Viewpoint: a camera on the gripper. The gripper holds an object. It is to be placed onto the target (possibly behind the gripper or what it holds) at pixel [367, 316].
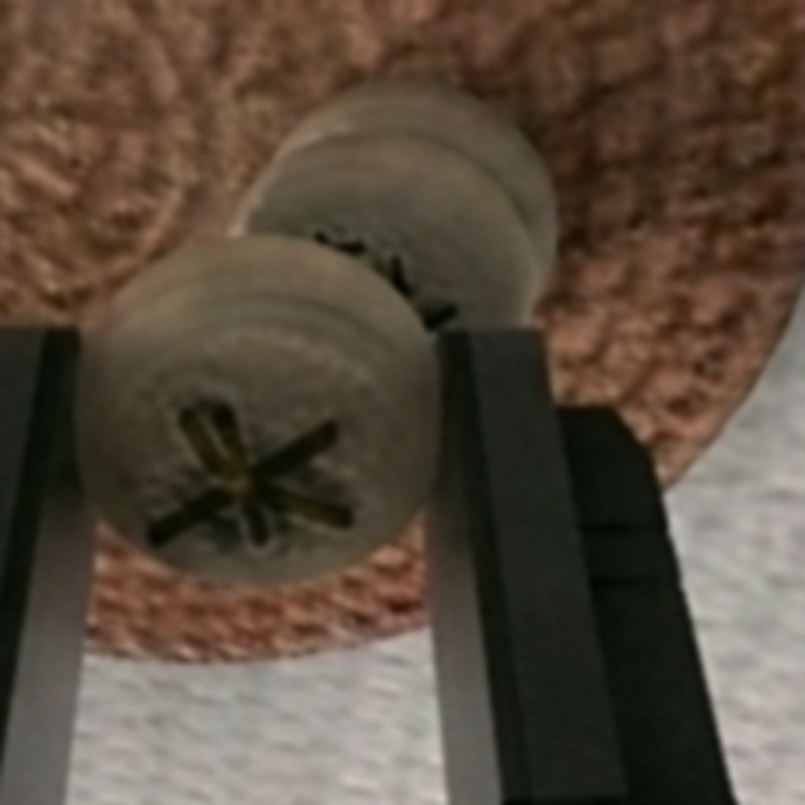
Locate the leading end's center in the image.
(261, 383)
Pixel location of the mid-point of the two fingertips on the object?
(260, 481)
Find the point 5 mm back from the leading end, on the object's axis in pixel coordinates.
(260, 421)
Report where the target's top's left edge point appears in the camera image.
(218, 265)
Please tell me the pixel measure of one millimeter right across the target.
12.2
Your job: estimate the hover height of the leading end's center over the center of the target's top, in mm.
14.2 mm
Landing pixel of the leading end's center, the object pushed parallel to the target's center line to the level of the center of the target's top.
(304, 268)
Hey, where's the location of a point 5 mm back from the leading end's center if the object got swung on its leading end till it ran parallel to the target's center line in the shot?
(244, 430)
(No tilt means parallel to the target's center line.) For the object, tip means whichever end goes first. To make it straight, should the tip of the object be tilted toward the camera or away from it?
The tip should be tilted 13° toward the camera.
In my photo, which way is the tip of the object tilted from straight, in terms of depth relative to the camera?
Away from the camera
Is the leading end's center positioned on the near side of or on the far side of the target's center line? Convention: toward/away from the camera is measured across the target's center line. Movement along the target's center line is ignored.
Near side
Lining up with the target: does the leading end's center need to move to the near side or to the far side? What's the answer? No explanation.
Far side
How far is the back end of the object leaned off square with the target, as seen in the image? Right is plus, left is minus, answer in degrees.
10°
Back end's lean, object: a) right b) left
a
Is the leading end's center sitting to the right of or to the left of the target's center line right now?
Left
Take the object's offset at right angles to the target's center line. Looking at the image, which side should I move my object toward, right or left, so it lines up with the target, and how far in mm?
Right, 6.0 mm
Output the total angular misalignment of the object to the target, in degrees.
17 deg
